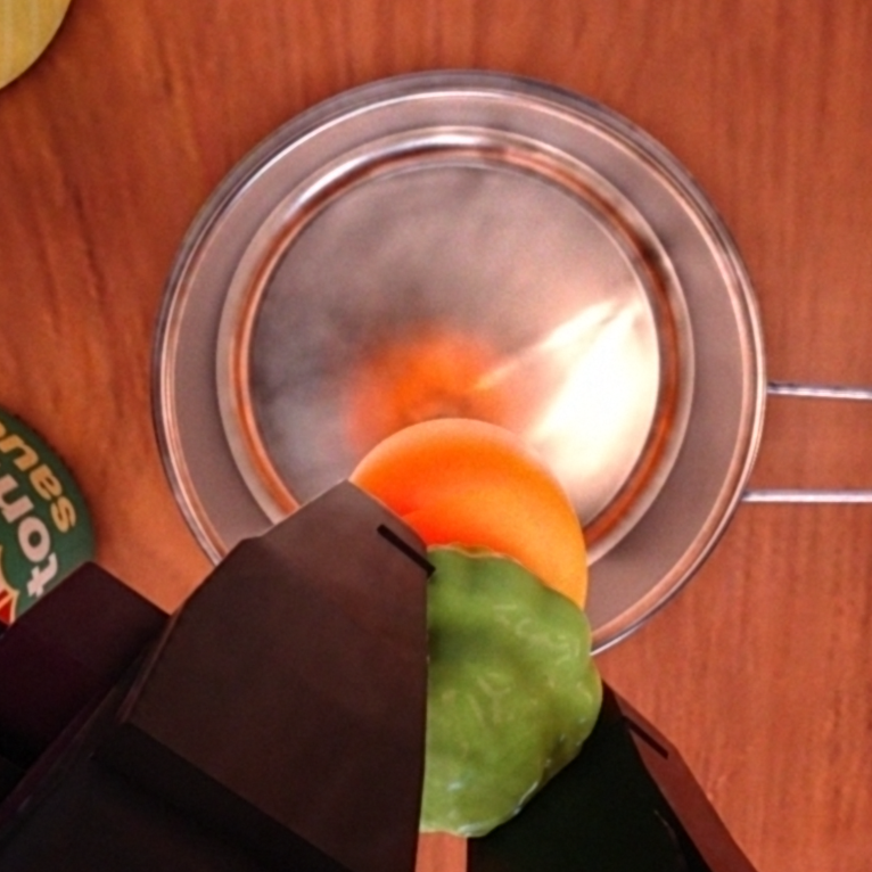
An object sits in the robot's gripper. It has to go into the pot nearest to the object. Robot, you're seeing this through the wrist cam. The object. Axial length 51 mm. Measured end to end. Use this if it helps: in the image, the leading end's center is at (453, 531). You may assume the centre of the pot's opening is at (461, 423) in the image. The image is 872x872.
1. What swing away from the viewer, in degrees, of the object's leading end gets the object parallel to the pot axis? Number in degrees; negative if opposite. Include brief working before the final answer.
If it were straight, the object would be seen about 24° from end-on
It's seen about 23° from end-on
Its tail end leans 24 - 23 = 1° toward the viewer, so its leading end points away from the viewer
=> -1
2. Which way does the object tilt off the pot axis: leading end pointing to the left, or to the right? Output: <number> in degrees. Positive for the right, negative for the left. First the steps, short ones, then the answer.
Leading end at (453, 531)
50 mm back along its center line: (457, 743)
If it were straight, that would be at (468, 747)
The difference has a component of 10.3 px to the left
At about 10.75 px/mm, that's 10.3 / 10.75 = 1.0 mm
Its tail end leans asin(1.0 / 50) = 1° that way, so its leading end points to the right
=> +1
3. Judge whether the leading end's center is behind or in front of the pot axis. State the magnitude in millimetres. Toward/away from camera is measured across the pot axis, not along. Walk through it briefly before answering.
Leading end at (453, 531), pot at (461, 423)
Gap along the axis ≈ 3.1 mm
Pushed straight in, it lands at (453, 524)
Its miss has a component of 99.5 px away from the viewer
Scale that way ≈ 5.8 px/mm
Offset = 99.5 / 5.8 = 17.2 mm
=> Behind, 17.2 mm
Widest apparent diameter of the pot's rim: 586 px
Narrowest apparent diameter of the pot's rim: 578 px
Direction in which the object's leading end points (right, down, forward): [0.00, -0.31, 0.95]
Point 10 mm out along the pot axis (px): (463, 440)
